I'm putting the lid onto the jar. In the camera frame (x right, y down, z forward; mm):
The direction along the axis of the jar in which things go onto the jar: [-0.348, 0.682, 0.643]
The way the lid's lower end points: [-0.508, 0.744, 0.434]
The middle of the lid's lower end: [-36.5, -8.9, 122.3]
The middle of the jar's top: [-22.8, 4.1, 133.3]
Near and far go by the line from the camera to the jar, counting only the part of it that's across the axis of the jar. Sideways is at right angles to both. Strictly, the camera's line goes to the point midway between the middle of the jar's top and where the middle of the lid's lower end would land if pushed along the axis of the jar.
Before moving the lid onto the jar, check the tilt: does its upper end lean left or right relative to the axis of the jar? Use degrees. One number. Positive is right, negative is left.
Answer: 10
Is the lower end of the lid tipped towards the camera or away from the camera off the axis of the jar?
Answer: towards
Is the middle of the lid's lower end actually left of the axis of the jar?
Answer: yes
